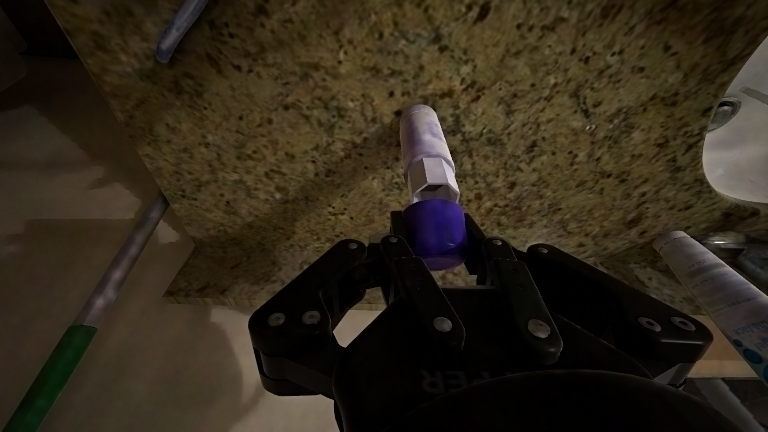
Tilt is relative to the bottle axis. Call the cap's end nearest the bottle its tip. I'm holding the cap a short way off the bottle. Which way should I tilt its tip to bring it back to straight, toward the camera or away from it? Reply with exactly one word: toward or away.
away
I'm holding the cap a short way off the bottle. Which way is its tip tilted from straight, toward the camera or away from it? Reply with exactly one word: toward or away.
toward
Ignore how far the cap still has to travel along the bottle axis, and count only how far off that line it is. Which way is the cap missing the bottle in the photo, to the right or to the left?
It's missing it to the left.
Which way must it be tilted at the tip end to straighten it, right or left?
left
